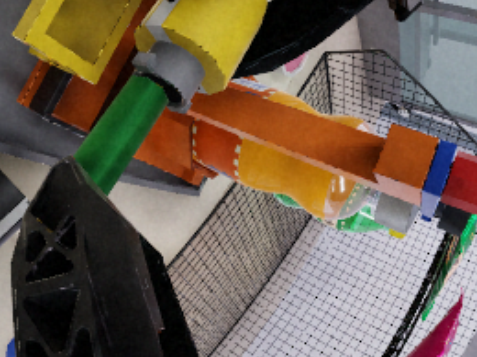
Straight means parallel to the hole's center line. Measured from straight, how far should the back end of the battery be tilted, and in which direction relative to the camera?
8°, away from the camera
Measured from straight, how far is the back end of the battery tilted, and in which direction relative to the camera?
8°, toward the camera
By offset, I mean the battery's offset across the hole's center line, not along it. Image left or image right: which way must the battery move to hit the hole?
Image right
